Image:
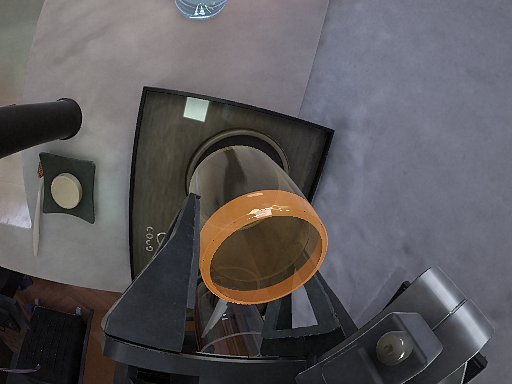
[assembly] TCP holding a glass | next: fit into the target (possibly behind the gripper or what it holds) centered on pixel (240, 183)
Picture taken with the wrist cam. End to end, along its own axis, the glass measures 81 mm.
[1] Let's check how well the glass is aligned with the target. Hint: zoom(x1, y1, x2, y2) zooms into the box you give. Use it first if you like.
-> zoom(120, 60, 330, 270)
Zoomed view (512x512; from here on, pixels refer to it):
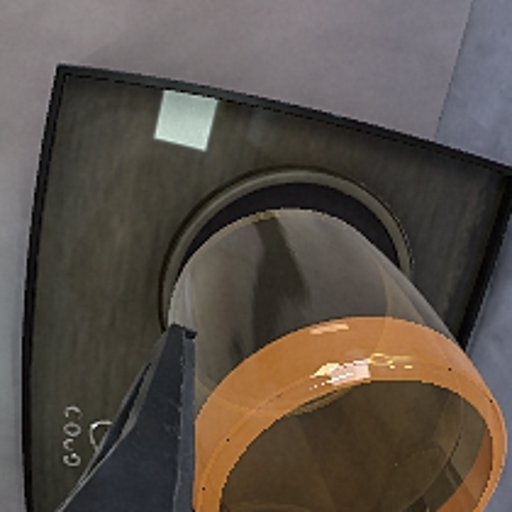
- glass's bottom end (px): [284, 320]
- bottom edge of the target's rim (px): [297, 402]
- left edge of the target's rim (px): [172, 317]
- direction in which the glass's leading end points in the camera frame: [-0.26, -0.43, 0.86]
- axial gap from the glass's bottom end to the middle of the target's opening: 19 mm
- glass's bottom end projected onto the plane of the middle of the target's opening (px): [271, 298]
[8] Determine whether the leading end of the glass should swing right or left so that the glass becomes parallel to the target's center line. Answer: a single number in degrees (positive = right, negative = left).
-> -3
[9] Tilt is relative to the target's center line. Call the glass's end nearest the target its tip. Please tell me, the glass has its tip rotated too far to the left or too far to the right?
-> Too far to the right.
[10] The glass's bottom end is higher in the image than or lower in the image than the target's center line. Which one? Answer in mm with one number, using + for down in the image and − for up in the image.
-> -2
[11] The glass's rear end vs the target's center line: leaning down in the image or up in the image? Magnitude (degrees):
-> down, 1 deg
